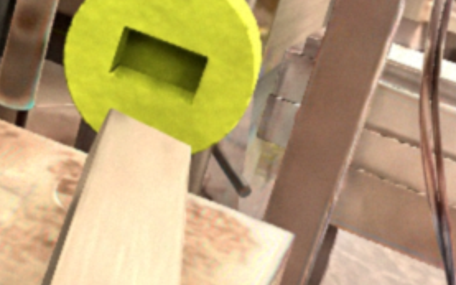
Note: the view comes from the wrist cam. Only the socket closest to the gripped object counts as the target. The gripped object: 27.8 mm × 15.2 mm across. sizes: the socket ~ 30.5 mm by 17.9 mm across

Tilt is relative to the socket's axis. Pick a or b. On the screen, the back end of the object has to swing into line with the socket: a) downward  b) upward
b
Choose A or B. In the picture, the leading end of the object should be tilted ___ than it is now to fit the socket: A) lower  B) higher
A
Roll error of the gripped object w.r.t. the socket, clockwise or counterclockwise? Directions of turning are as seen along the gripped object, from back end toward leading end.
Clockwise
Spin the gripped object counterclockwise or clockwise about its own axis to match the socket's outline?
Counterclockwise
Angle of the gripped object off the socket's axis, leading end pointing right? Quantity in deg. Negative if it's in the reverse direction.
-6
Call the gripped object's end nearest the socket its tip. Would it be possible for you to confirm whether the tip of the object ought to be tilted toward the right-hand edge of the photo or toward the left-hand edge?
It ought to be tilted toward the right-hand edge.
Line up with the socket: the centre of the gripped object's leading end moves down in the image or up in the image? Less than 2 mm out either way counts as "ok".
Up
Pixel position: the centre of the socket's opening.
x=158, y=65
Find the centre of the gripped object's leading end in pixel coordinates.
x=140, y=147
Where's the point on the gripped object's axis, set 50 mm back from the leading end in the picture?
x=125, y=216
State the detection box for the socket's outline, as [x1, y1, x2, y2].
[108, 25, 208, 105]
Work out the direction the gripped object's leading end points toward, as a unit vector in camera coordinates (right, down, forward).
[0.05, -0.27, 0.96]
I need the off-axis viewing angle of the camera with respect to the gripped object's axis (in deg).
21 deg
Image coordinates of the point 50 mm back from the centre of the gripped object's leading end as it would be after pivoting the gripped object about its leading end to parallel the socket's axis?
x=104, y=203
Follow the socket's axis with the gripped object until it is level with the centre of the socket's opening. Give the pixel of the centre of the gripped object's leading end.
x=159, y=118
